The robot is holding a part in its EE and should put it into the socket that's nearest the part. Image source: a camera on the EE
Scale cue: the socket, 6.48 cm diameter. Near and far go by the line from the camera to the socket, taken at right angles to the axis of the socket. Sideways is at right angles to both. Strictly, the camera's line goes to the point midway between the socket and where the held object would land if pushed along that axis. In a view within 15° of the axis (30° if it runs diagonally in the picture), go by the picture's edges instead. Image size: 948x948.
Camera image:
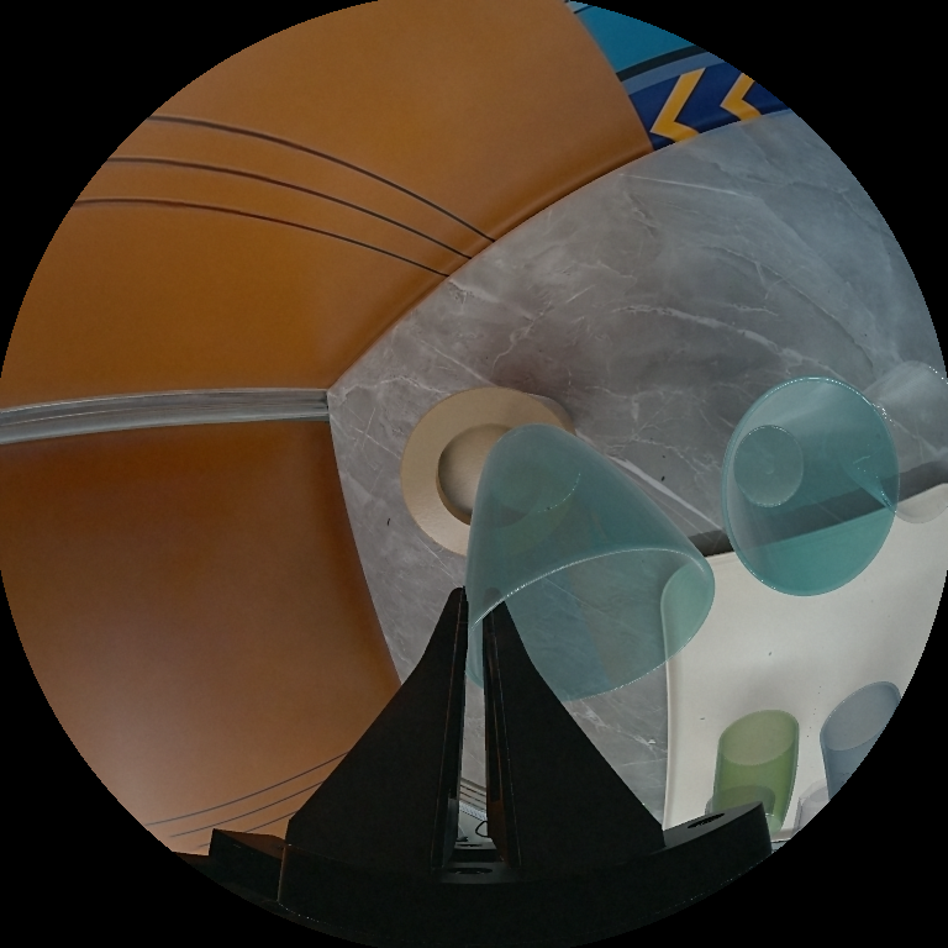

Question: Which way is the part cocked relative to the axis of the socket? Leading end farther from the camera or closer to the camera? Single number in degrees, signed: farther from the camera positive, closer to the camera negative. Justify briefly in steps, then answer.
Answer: If it were straight, the part would be seen about 18° from end-on
It's seen about 29° from end-on
Its rear end leans 29 - 18 = 11° farther from the camera, so its leading end points closer to the camera
So: -11
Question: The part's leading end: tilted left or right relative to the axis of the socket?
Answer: Right
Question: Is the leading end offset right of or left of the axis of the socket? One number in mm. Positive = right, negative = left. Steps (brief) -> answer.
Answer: Leading end at [534, 469], socket at [490, 478]
Gap along the axis ≈ 10.0 mm
Pushed straight in, it lands at [530, 465]
Its miss has a component of 41.5 px right
Scale that way ≈ 1.7 px/mm
Offset = 41.5 / 1.7 = 24.4 mm
So: 24.4
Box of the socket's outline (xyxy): [435, 423, 544, 529]
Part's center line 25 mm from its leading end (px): [542, 492]
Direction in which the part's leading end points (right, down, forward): [-0.02, -0.46, 0.89]
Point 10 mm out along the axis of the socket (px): [491, 483]
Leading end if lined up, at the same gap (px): [491, 483]
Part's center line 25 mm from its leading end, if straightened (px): [543, 481]
